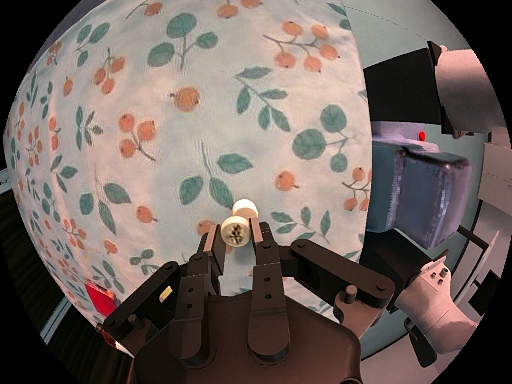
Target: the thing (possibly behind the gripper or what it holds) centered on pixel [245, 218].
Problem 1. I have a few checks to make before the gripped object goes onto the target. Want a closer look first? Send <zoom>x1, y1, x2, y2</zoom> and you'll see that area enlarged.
<zoom>180, 160, 280, 260</zoom>
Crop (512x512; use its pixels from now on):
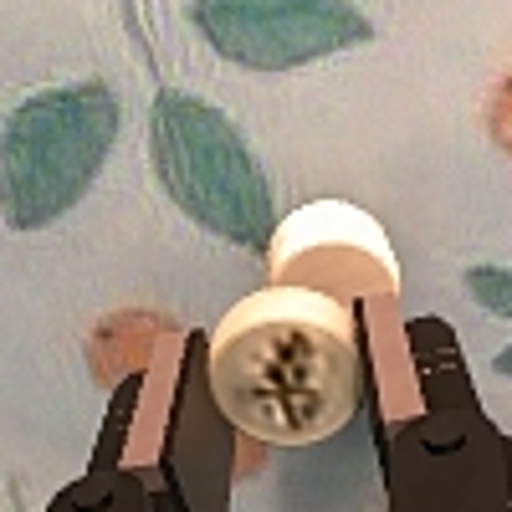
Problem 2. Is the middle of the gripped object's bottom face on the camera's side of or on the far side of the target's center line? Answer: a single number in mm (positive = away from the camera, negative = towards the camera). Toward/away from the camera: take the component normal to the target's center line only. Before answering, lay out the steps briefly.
Leading end at [289, 352], target at [334, 297]
Gap along the axis ≈ 23.2 mm
Pushed straight on, it lands at [291, 287]
Its miss has a component of 11.1 px towards the camera
Scale that way ≈ 4.9 px/mm
Offset = 11.1 / 4.9 = 2.3 mm
Answer: -2.3
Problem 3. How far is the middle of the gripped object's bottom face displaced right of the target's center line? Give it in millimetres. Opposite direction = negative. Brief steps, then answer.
Leading end at [289, 352], target at [334, 297]
Gap along the axis ≈ 23.2 mm
Pushed straight on, it lands at [291, 287]
Its miss has a component of 43.1 px left
Scale that way ≈ 5.51 px/mm
Offset = 43.1 / 5.51 = 7.8 mm
Answer: -7.8
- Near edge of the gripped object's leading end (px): [287, 284]
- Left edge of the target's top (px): [268, 298]
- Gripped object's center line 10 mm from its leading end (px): [288, 385]
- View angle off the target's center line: 27°
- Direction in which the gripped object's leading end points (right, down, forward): [-0.08, -0.29, 0.95]
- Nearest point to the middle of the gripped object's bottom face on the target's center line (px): [338, 363]
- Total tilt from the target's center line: 2°
